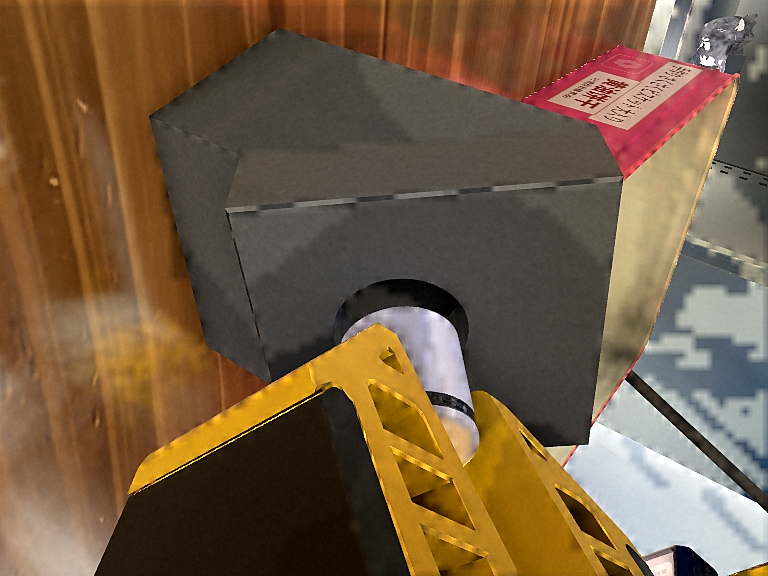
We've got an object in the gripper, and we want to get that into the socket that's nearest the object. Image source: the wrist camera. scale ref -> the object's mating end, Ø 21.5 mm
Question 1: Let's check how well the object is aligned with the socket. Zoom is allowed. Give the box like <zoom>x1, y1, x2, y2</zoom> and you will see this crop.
<zoom>240, 190, 530, 480</zoom>
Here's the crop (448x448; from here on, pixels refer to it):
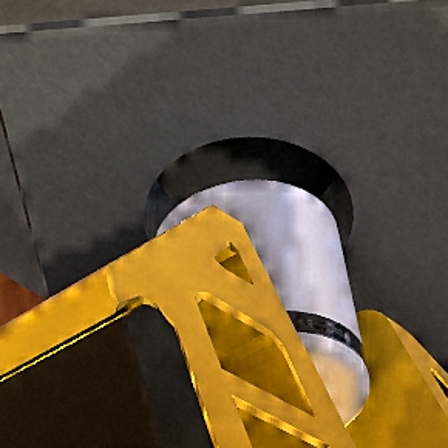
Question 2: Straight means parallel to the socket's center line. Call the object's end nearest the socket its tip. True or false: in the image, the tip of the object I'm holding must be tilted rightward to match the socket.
True
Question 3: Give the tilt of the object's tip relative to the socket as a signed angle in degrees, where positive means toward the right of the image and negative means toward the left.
-4°
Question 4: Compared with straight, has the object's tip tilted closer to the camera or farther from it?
Closer to the camera.
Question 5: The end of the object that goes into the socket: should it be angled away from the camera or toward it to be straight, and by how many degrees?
Away from the camera, 7°
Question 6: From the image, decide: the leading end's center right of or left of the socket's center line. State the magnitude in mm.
left, 0.5 mm
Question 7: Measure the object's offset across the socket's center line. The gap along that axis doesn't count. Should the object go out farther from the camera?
Yes
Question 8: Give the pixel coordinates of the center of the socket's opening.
(248, 219)
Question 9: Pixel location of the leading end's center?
(245, 240)
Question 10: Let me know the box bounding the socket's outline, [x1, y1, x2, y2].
[143, 137, 353, 293]
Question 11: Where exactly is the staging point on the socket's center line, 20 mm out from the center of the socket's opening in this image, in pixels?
(253, 344)
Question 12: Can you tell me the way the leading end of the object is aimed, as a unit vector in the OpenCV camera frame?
[-0.09, -0.71, 0.70]
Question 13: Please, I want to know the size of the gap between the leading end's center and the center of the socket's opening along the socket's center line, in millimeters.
5.4 mm
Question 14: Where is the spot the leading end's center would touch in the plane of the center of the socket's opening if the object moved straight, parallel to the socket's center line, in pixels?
(244, 209)
